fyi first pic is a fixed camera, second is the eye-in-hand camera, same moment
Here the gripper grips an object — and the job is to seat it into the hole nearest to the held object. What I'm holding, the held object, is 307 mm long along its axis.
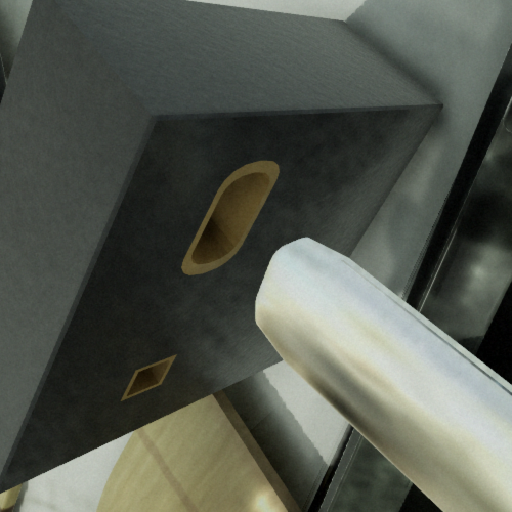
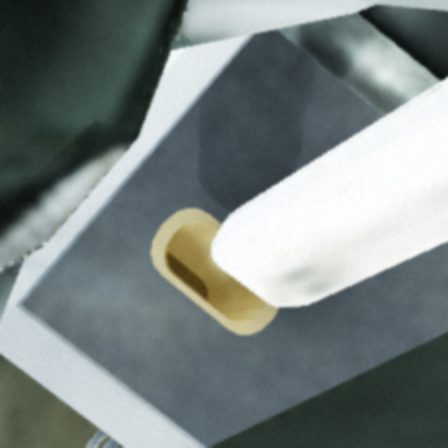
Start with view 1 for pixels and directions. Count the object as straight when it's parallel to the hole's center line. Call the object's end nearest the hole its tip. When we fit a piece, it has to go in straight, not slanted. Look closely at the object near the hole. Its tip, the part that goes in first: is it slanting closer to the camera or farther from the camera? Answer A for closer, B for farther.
B
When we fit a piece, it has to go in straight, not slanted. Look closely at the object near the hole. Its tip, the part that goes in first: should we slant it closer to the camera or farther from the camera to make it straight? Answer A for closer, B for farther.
A
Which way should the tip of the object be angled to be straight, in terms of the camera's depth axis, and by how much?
Toward the camera, 3°
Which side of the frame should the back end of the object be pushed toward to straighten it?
Left
